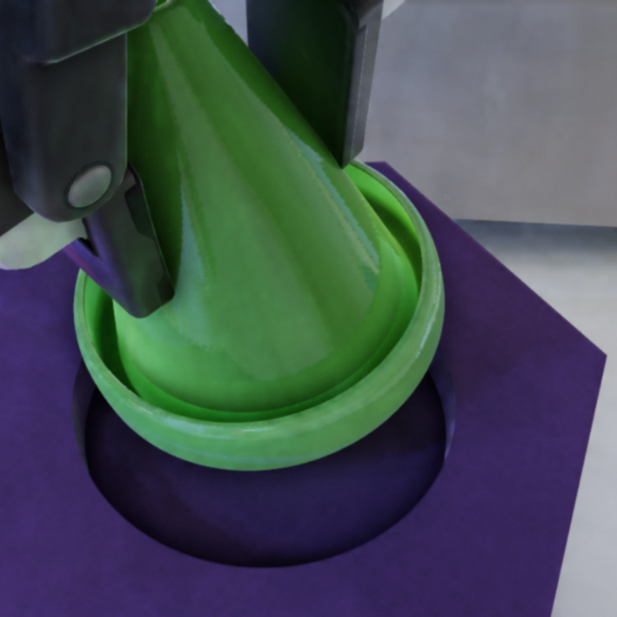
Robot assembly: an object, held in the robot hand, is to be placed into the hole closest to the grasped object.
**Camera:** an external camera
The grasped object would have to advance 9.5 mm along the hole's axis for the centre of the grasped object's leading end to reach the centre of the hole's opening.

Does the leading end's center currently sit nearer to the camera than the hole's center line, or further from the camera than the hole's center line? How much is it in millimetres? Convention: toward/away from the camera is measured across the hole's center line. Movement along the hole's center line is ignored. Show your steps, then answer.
Leading end at [270, 312], hole at [272, 392]
Gap along the axis ≈ 9.5 mm
Pushed straight in, it lands at [270, 341]
Its miss has a component of 50.5 px further from the camera
Scale that way ≈ 3.98 px/mm
Offset = 50.5 / 3.98 = 12.7 mm
Final answer: further, 12.7 mm
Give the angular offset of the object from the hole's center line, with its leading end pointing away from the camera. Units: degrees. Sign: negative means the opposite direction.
+4
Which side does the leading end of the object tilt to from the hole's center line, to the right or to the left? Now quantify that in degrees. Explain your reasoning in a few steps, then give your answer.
Leading end at [270, 312]
50 mm back along its center line: [197, 115]
If it were straight, that would be at [265, 98]
The difference has a component of 69.2 px to the left
At about 7.03 px/mm, that's 69.2 / 7.03 = 9.8 mm
Its back end leans asin(9.8 / 50) = 11° that way, so its leading end points to the right
Final answer: right, 11°
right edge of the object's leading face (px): [444, 295]
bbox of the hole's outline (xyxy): [72, 251, 455, 566]
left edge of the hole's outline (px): [72, 393]
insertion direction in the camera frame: [-0.16, 0.50, 0.85]
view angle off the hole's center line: 34°
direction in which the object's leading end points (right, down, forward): [0.02, 0.43, 0.90]
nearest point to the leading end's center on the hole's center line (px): [272, 364]
